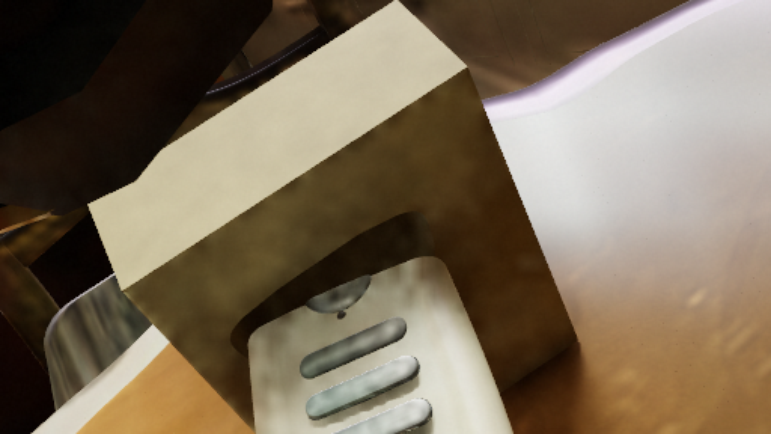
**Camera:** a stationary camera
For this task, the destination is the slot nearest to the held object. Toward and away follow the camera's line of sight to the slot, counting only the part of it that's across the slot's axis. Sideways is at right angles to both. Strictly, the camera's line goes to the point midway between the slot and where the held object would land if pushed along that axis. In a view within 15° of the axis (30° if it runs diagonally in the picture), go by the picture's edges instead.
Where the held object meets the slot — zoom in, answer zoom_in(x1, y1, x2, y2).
zoom_in(180, 50, 550, 420)
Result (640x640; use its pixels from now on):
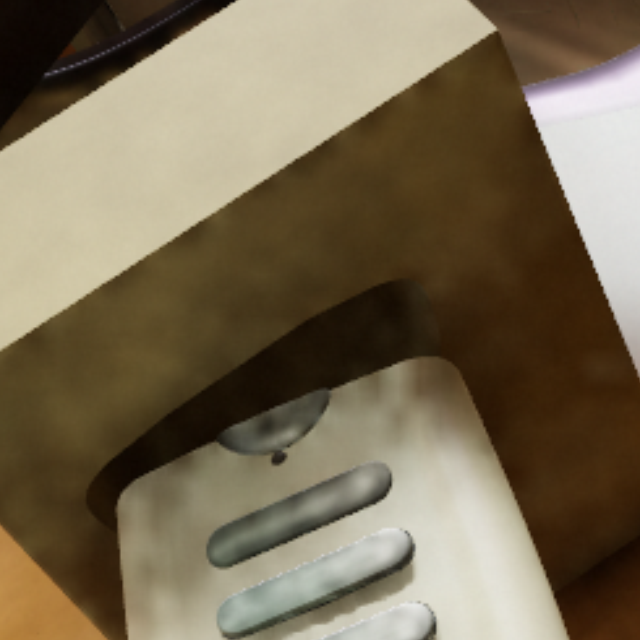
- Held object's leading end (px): (297, 452)
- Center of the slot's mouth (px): (275, 422)
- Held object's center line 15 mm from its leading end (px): (320, 540)
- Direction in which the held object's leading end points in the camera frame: [-0.22, -0.67, 0.71]
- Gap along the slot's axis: 6.5 mm
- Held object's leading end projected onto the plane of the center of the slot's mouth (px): (277, 422)

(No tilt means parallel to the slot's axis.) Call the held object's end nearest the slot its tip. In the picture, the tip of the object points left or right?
right

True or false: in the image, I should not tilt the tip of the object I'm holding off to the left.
False
